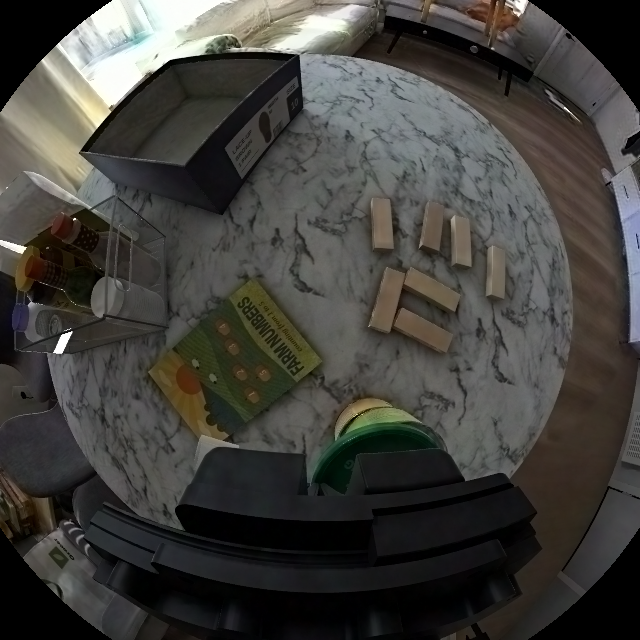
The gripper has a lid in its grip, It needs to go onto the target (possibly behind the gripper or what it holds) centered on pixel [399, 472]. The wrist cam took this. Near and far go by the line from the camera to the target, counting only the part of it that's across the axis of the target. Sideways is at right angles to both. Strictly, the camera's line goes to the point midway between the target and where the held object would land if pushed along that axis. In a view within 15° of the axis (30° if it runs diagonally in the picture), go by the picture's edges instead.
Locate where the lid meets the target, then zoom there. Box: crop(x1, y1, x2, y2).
crop(280, 380, 540, 640)
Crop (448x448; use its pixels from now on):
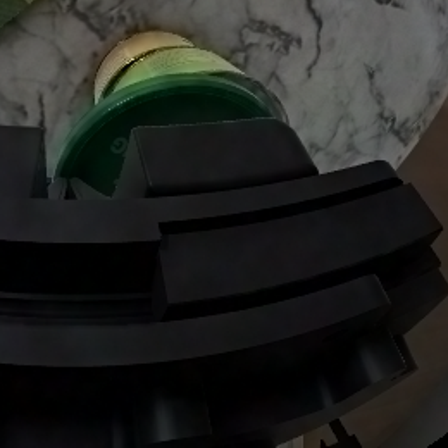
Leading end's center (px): [172, 180]
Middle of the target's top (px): [205, 159]
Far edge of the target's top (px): [238, 221]
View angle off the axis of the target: 30°
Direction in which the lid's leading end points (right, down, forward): [0.00, 0.09, 1.00]
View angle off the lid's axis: 34°
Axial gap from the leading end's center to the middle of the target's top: 33.0 mm
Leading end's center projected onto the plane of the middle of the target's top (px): [158, 147]

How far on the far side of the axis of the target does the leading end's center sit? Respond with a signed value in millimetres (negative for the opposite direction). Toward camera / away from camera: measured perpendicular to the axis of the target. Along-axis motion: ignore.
-17.4

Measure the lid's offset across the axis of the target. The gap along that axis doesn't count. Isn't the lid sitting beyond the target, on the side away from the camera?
No

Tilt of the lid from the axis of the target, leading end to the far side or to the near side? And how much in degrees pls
Near side, 3°

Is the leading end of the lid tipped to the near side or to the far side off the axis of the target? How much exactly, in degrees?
Near side, 3°
